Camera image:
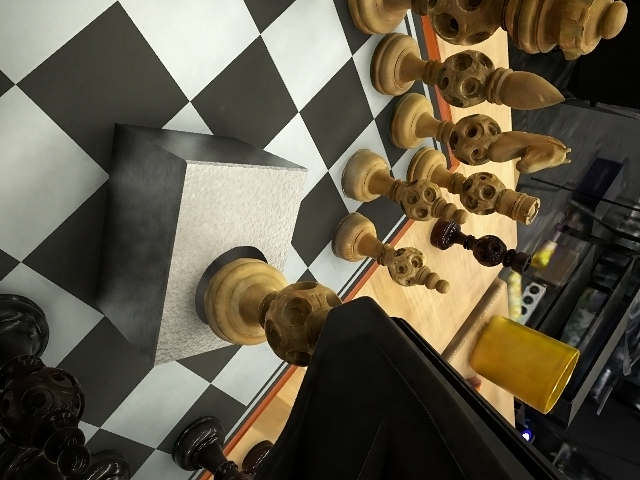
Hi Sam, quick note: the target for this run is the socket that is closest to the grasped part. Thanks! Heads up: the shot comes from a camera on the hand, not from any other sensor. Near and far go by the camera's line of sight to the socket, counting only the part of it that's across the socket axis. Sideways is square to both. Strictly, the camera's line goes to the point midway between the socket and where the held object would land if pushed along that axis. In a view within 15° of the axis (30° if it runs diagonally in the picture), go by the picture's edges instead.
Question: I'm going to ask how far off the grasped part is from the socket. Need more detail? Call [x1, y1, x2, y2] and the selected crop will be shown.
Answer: [150, 210, 400, 460]
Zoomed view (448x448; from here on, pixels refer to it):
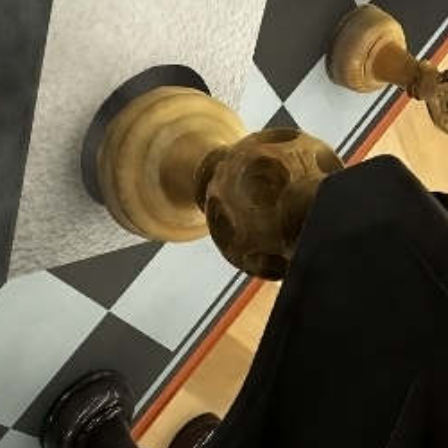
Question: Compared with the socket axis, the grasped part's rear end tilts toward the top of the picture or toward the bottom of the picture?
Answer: Up
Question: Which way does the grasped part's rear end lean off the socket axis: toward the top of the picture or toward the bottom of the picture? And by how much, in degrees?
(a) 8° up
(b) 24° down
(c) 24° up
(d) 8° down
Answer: a
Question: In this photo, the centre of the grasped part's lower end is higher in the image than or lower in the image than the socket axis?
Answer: Lower
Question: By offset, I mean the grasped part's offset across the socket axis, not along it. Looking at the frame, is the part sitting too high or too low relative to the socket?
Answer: Too low
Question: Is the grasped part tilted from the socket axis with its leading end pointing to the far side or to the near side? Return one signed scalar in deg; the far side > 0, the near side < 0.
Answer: 27
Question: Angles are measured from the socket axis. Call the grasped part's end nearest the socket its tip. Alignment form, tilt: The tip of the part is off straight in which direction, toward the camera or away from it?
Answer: The tip is off straight by 27° away from the camera.
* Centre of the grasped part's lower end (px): (169, 162)
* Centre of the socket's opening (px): (149, 137)
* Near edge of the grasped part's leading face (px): (106, 122)
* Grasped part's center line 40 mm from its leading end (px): (274, 196)
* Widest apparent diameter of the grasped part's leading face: 157 px
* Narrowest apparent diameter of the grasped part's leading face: 139 px
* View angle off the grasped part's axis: 24°
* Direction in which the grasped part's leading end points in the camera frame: [-0.52, -0.01, 0.85]
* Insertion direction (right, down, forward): [-0.70, -0.38, 0.61]
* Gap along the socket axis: 7.0 mm
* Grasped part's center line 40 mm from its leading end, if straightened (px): (321, 278)
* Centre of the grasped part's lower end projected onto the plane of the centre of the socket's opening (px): (147, 145)
